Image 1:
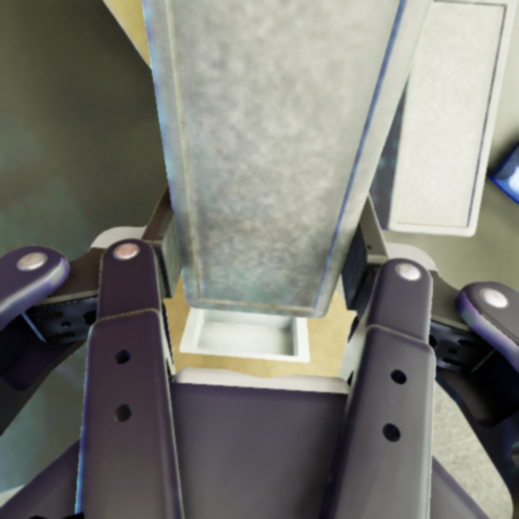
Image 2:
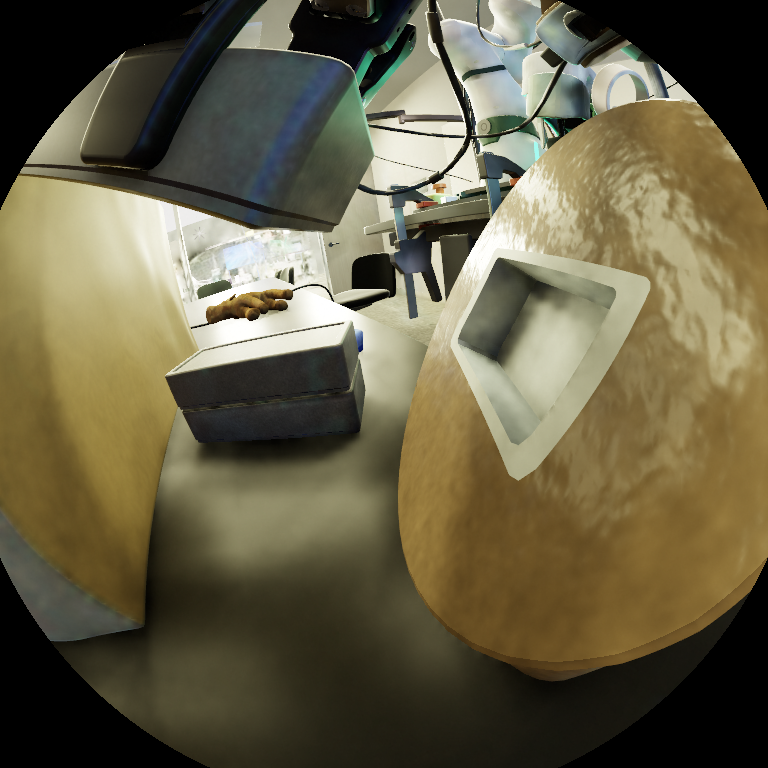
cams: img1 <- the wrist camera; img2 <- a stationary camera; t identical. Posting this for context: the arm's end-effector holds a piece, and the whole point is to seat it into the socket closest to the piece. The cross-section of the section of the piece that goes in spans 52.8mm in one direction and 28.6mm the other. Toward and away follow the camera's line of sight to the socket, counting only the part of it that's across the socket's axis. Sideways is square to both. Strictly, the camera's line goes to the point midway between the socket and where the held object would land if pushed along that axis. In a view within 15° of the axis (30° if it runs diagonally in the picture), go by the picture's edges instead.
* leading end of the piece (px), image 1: [258, 287]
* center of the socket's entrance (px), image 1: [246, 328]
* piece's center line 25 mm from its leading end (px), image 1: [262, 240]
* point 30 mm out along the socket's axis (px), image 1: [249, 288]
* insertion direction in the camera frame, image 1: [-0.06, 0.77, 0.64]
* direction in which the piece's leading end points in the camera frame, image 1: [-0.06, 0.72, 0.69]
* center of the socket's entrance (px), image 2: [508, 323]
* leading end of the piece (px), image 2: [341, 175]
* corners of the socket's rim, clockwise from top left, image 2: [497, 256], [620, 289], [516, 454], [455, 340]
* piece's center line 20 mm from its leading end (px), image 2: [262, 151]
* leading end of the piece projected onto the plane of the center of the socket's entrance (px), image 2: [530, 262]
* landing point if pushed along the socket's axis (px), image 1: [252, 353]
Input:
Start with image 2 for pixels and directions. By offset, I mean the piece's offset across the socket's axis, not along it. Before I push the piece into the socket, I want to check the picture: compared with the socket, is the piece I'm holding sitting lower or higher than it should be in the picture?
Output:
higher
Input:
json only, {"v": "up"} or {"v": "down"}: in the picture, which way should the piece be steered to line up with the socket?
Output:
{"v": "down"}
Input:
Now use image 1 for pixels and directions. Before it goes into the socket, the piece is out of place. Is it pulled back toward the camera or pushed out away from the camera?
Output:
Pulled back
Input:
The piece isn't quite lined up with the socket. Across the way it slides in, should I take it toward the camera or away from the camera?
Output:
away
